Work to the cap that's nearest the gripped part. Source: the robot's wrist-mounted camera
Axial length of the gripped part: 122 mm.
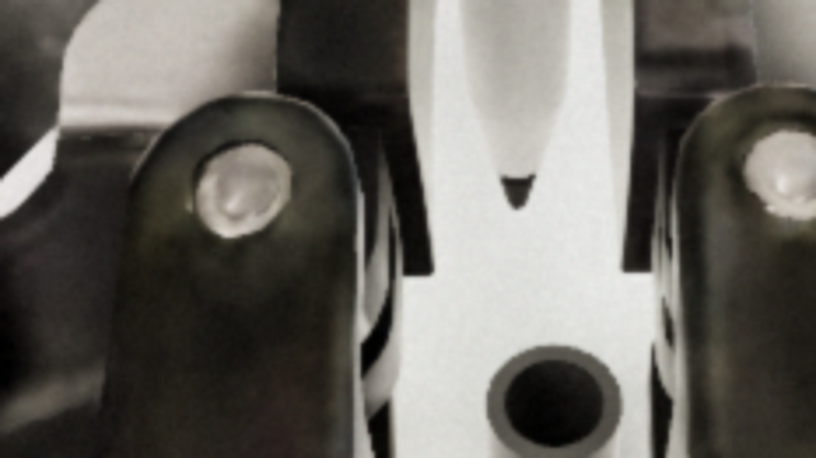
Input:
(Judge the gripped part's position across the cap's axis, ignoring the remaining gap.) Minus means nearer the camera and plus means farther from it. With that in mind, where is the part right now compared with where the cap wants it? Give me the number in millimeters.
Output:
+1.9 mm
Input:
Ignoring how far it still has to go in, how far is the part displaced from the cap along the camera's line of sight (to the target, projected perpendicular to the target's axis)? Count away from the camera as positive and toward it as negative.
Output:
+1.9 mm
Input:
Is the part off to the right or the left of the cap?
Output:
It's off to the left.
